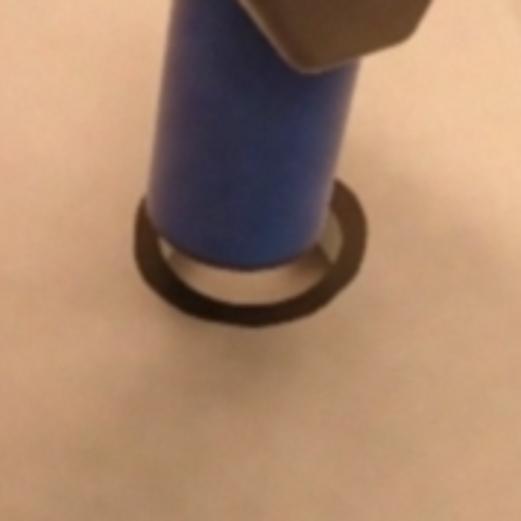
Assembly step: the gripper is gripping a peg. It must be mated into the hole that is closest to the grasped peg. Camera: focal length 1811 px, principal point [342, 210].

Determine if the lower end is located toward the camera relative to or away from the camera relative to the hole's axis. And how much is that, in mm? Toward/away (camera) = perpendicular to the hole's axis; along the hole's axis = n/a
3.2 mm toward
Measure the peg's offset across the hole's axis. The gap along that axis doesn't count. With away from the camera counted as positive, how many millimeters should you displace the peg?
3.2 mm
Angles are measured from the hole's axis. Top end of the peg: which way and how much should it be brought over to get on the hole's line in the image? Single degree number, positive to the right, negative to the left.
-7°
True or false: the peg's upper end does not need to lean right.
true
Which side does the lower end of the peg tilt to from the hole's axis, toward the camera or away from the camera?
Toward
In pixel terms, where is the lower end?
[235, 210]
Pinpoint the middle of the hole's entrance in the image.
[250, 231]
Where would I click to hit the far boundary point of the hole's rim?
[252, 163]
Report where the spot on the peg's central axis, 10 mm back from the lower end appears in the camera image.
[249, 127]
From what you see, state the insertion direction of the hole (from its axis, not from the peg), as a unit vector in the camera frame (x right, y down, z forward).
[-0.06, 0.64, 0.76]
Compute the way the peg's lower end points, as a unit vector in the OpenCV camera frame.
[-0.17, 0.71, 0.68]
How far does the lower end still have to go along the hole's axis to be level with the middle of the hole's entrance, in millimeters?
6.9 mm
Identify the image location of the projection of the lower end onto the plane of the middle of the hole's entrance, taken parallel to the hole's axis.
[234, 258]
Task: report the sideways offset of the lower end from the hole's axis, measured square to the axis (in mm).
3.5
